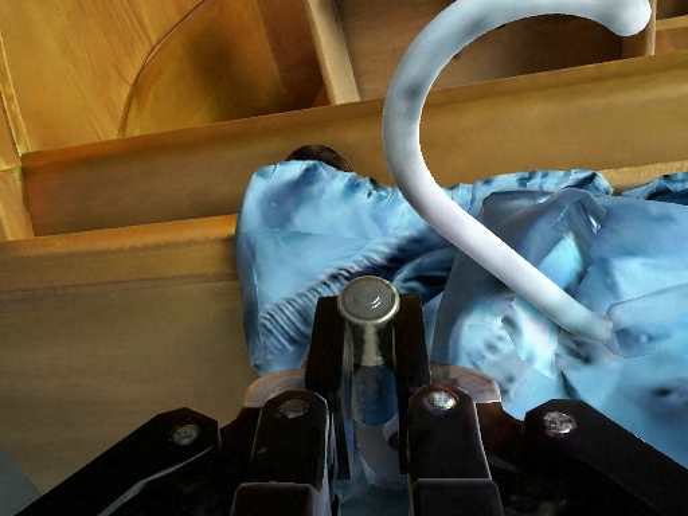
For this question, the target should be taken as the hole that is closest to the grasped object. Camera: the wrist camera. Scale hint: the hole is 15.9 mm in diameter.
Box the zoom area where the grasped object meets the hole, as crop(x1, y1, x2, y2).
crop(270, 266, 520, 516)
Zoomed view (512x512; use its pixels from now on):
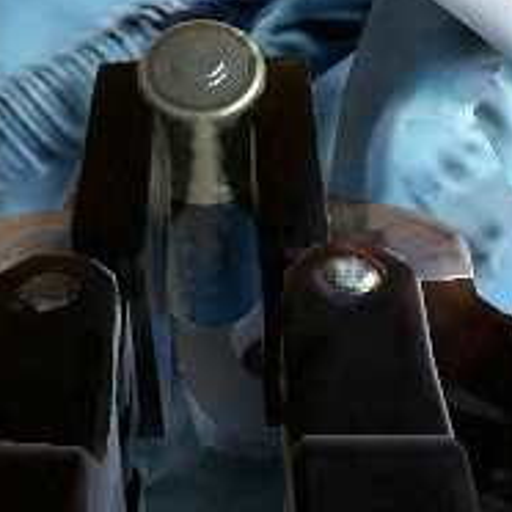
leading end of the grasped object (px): (212, 284)
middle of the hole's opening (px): (283, 335)
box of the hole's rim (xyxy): [232, 285, 335, 387]
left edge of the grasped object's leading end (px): (160, 285)
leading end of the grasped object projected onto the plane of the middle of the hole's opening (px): (219, 344)

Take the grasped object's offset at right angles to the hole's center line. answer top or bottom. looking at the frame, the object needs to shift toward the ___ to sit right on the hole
top

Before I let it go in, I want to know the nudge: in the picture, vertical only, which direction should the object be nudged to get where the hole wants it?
Up

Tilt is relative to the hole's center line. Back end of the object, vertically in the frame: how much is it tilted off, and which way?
12°, up

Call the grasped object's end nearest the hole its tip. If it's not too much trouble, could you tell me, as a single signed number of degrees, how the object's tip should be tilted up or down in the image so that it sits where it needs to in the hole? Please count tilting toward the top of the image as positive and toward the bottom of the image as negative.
+12°

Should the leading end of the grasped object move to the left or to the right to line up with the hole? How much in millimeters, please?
10.0 mm right

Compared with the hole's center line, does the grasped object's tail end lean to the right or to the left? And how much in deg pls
1° right
